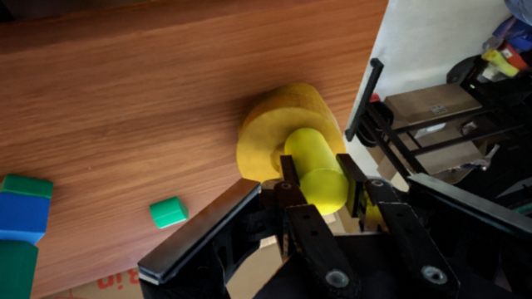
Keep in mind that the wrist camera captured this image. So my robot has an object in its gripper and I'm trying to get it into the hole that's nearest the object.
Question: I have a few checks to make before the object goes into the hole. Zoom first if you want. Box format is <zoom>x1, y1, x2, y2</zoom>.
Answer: <zoom>250, 60, 430, 240</zoom>
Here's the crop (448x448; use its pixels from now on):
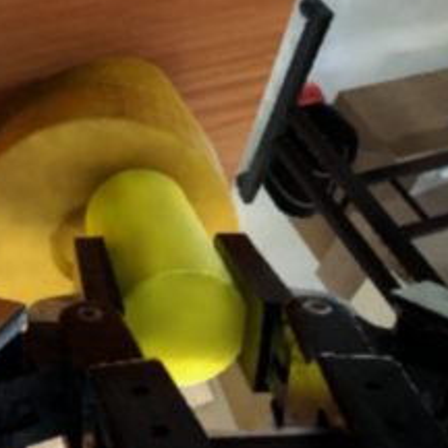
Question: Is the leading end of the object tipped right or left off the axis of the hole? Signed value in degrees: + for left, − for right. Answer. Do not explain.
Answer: +5
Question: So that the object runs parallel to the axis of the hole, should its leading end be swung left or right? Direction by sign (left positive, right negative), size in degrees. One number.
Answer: -5
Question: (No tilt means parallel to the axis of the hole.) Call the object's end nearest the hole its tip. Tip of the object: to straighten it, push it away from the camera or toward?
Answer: Toward
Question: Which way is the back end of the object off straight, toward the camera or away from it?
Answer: Toward the camera, by 4°.
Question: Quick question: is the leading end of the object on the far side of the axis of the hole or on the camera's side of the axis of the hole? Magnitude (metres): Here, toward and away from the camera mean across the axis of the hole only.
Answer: camera's side, 0.0112 m
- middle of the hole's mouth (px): (99, 246)
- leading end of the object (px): (136, 216)
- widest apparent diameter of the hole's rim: 103 px
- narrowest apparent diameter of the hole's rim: 87 px
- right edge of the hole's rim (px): (151, 243)
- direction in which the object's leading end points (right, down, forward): [-0.02, -0.43, 0.90]
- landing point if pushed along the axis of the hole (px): (136, 212)
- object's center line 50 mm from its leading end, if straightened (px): (148, 322)
